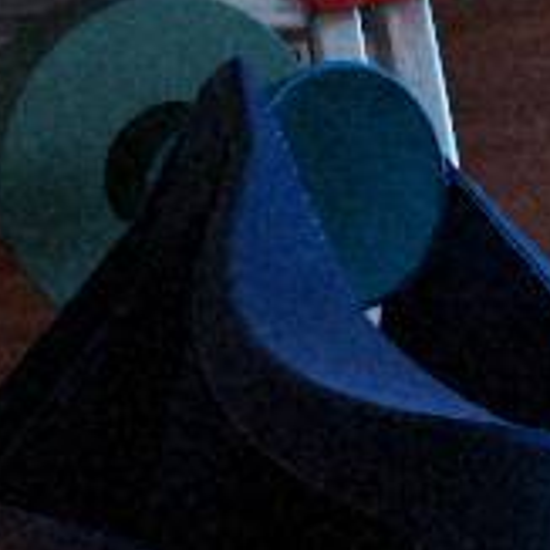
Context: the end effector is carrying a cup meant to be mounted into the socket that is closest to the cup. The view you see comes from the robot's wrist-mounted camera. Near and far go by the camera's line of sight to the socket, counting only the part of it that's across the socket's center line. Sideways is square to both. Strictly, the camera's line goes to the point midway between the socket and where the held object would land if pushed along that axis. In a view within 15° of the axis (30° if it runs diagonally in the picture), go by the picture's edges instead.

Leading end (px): (200, 187)
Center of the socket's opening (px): (173, 173)
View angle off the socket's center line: 25 deg
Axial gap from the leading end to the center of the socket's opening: 14 mm
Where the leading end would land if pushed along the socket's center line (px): (175, 174)

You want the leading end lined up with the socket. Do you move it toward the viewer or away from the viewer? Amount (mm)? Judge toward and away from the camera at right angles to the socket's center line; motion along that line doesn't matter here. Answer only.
Toward, 1 mm

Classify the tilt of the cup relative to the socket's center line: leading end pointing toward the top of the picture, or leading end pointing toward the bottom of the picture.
Down

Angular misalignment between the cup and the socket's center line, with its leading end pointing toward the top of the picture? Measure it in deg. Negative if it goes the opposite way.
-12
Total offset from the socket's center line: 1 mm
